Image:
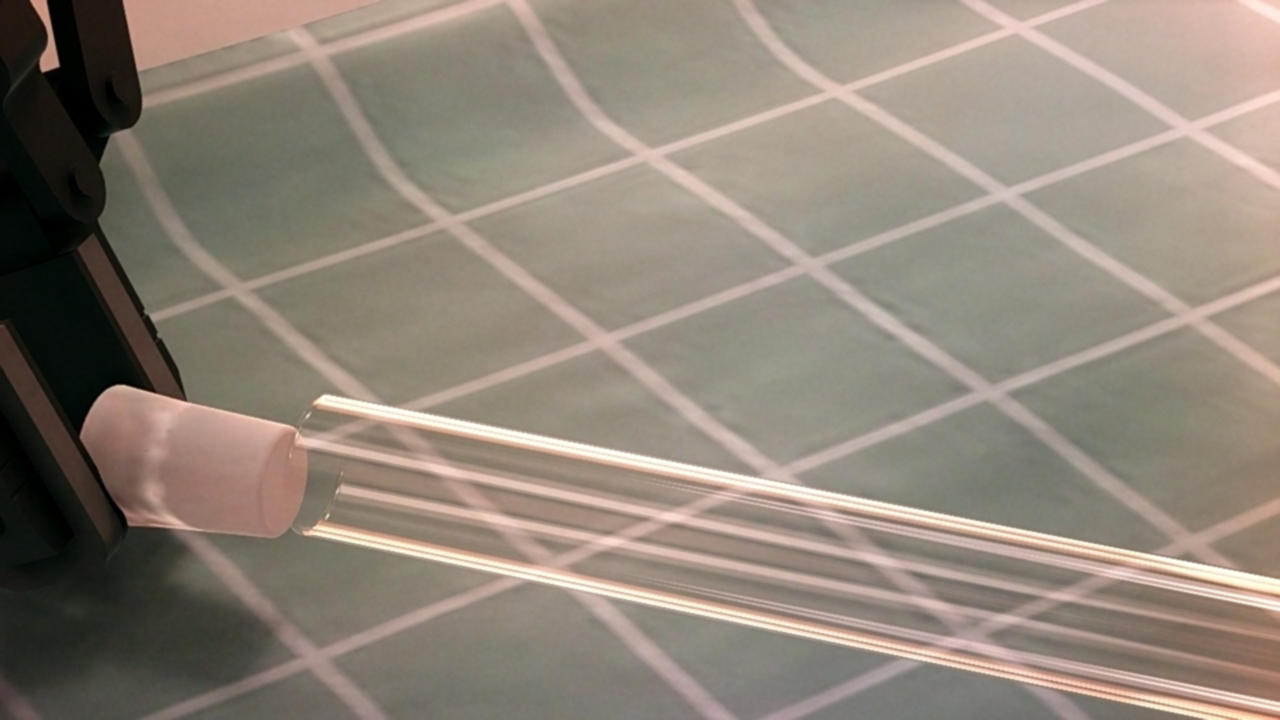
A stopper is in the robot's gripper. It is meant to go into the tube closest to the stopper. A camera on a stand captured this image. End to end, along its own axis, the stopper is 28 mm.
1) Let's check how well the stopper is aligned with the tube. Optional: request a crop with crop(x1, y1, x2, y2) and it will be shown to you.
crop(0, 220, 460, 680)
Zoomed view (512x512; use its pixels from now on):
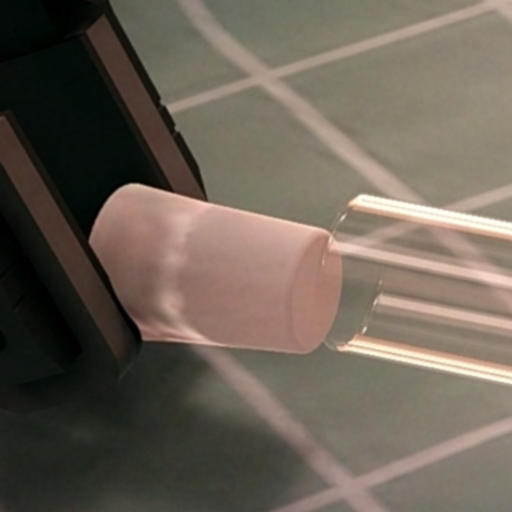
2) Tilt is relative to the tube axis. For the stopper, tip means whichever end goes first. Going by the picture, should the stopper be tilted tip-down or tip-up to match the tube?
tip-down
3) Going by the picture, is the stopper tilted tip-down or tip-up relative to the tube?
tip-up
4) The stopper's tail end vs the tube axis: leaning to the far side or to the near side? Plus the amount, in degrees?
Far side, 0.7 degrees
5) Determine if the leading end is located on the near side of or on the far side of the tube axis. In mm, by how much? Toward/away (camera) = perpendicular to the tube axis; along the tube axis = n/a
Far side, 8 mm
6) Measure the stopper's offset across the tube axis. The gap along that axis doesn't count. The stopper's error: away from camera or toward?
Away from the camera.
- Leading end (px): (317, 292)
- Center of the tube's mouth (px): (349, 271)
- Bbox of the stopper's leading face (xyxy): [288, 229, 344, 354]
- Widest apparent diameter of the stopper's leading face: 127 px
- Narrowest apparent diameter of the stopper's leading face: 52 px
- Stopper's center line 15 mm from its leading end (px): (210, 274)
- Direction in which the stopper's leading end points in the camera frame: [0.93, 0.14, -0.33]
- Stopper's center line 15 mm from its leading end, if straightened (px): (210, 270)
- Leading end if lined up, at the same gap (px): (298, 260)
